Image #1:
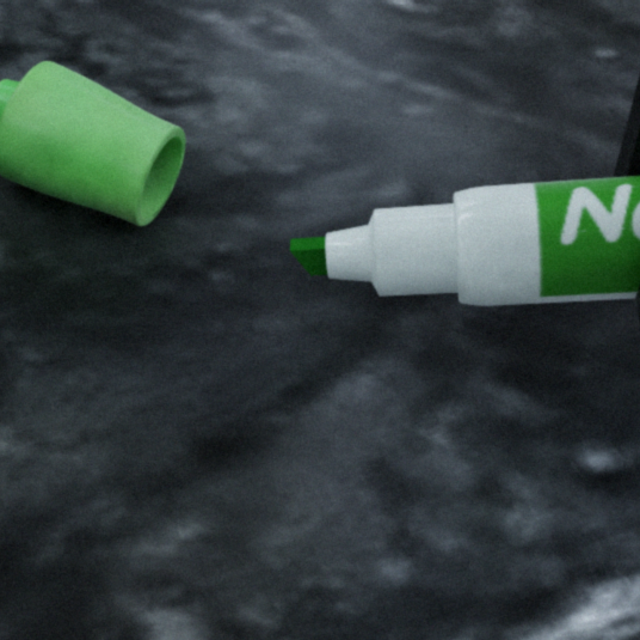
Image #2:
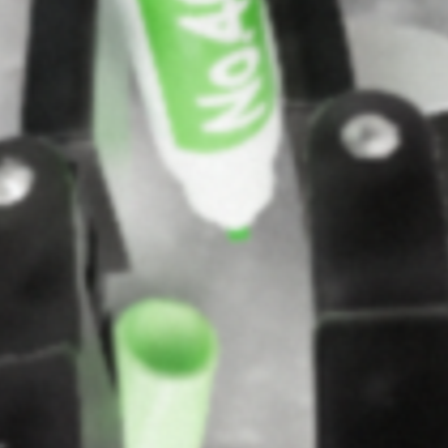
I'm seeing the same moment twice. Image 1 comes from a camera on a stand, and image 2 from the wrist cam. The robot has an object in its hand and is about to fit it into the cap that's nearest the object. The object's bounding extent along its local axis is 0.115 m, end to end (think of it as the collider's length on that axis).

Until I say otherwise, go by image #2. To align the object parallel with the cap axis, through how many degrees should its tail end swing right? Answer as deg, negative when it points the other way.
14
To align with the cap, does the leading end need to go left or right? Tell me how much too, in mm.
Left, 5.4 mm
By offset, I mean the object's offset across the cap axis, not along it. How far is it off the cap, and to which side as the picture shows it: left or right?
5.4 mm to the right
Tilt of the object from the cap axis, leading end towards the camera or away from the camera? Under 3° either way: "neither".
Away
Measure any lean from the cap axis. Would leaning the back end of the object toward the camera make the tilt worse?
Yes
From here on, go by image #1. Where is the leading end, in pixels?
(291, 252)
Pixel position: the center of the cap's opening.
(161, 177)
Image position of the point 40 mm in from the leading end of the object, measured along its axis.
(579, 235)
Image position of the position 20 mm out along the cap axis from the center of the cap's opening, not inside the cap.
(284, 230)
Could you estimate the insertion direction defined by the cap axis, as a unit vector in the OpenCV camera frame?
[-0.90, -0.40, 0.17]
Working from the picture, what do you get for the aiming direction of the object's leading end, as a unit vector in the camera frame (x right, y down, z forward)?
[-0.99, 0.05, 0.10]
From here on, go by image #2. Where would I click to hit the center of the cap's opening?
(168, 338)
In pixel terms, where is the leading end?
(239, 231)
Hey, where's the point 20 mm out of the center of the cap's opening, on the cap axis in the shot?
(197, 237)
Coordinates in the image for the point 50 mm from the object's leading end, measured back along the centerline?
(195, 28)
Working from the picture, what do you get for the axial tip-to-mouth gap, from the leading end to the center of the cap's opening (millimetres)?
23.2 mm
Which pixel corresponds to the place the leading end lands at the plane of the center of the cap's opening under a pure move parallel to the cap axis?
(203, 347)
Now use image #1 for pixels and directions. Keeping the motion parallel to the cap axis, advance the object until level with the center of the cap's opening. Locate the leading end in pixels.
(145, 189)
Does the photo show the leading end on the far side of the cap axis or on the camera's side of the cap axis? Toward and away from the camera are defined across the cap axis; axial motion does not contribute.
Camera's side
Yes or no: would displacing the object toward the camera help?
No
